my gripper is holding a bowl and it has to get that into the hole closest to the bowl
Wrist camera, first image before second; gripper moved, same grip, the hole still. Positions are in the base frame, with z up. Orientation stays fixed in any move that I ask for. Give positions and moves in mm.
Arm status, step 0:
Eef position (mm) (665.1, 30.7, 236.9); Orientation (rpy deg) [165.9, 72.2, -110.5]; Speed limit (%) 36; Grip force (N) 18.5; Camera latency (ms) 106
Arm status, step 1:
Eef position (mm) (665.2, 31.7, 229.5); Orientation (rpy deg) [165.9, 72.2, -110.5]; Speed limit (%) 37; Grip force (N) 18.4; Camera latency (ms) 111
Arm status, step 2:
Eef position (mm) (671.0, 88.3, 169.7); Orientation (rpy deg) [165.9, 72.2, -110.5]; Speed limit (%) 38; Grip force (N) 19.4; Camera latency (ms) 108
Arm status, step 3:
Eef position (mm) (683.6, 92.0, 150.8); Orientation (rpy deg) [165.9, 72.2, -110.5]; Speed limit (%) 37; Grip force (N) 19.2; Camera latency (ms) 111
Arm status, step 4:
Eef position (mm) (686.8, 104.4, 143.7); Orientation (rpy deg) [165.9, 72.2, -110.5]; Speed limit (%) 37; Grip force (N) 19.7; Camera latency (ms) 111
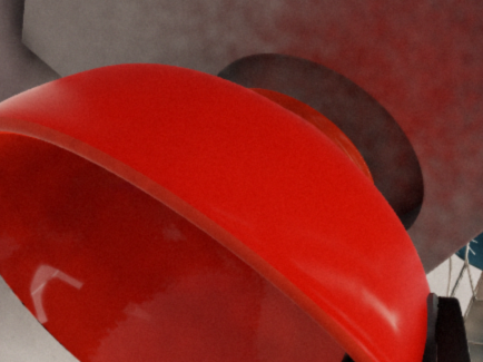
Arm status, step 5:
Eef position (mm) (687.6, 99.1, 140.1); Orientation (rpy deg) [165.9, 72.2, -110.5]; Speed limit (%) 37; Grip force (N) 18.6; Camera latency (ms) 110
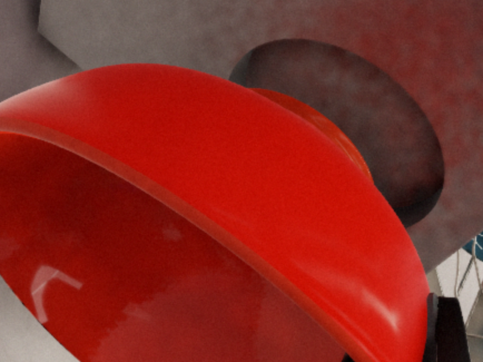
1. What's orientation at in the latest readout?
[165.9, 72.2, -110.5]
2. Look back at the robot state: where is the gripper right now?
(687.6, 99.1, 140.1)
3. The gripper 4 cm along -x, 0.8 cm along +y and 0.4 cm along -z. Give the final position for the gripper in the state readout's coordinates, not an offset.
(647.6, 107.1, 136.1)
